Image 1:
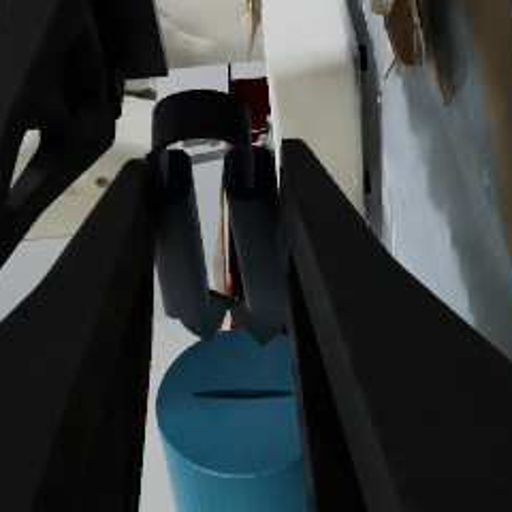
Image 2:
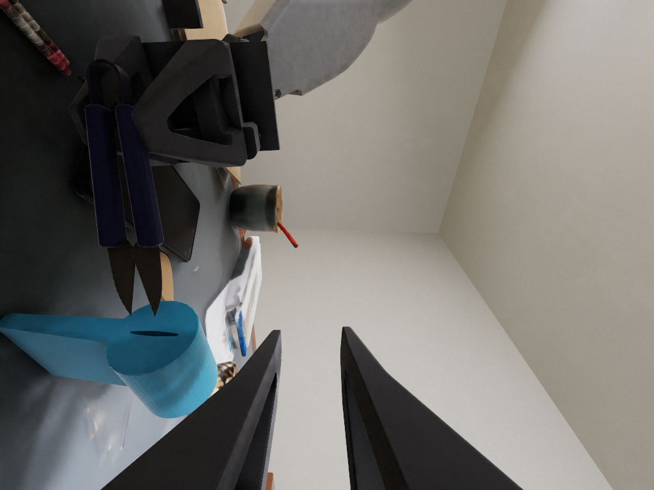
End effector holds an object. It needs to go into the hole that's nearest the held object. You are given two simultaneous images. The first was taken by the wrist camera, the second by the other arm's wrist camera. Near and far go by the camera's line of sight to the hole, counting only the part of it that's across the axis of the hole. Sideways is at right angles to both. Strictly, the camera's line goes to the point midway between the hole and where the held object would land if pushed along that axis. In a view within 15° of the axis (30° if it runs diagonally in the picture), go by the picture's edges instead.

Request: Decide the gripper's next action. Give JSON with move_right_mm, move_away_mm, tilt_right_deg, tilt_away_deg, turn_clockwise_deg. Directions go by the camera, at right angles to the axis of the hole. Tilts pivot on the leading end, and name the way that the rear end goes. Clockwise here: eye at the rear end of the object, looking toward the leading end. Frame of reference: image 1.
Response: {"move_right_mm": 0.1, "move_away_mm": -0.7, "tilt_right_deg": 0, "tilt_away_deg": 30, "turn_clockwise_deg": 0}
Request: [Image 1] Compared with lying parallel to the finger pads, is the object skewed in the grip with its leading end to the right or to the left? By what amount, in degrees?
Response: Right, 2°
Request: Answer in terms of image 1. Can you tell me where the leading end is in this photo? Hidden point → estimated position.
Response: (235, 344)
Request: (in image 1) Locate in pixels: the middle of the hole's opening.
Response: (242, 394)
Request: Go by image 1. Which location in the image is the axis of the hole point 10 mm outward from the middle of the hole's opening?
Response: (238, 361)
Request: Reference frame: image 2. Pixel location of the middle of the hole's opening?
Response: (154, 333)
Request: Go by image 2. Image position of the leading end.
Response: (143, 316)
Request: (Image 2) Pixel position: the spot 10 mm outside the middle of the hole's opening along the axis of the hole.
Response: (146, 321)
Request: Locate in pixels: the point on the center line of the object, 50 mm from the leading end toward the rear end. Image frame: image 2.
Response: (126, 203)
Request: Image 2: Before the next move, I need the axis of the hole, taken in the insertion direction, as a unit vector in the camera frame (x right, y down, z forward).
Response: [-0.05, 0.76, 0.65]
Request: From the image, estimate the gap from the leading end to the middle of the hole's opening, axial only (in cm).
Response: 1.4 cm
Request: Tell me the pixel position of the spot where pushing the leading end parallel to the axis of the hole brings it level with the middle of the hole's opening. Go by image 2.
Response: (153, 334)
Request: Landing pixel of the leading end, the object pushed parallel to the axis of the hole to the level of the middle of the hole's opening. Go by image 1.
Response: (242, 391)
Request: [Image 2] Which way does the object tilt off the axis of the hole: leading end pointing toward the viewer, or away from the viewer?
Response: Toward
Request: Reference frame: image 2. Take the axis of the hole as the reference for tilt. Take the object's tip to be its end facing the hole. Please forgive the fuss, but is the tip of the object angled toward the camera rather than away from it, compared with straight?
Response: Yes
